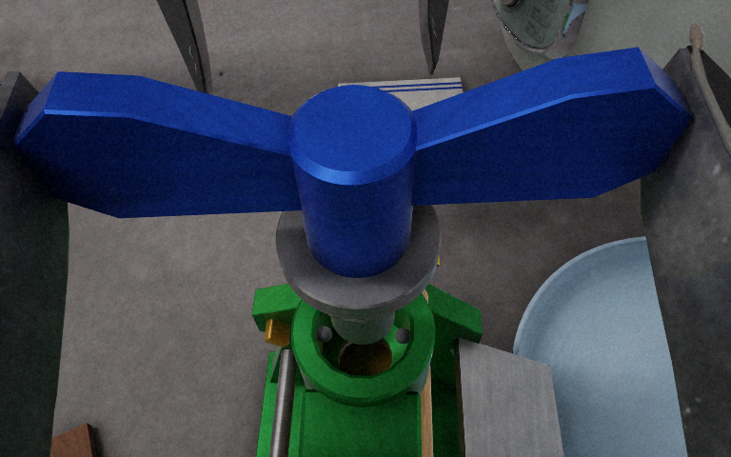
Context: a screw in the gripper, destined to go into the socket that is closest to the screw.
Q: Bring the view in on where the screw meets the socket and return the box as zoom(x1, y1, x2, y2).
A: zoom(240, 187, 510, 457)
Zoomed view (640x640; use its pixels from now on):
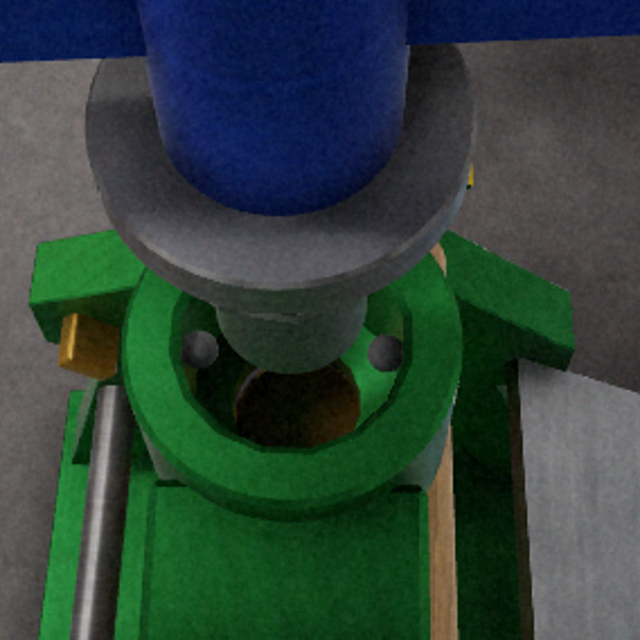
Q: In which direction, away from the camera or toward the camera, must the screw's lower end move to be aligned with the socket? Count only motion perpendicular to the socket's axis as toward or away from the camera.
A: away
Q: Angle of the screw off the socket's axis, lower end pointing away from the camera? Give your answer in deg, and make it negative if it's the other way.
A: 0
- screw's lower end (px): (291, 309)
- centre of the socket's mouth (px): (290, 334)
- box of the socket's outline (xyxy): [176, 233, 404, 446]
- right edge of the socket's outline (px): (406, 326)
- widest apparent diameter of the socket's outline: 231 px
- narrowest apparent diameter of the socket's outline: 213 px
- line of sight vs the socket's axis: 23°
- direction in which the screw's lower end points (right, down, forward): [0.02, 0.54, 0.84]
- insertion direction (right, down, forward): [0.02, 0.54, 0.84]
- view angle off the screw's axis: 24°
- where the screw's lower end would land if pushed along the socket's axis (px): (294, 355)
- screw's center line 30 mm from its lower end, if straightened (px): (279, 110)
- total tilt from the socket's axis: 0°
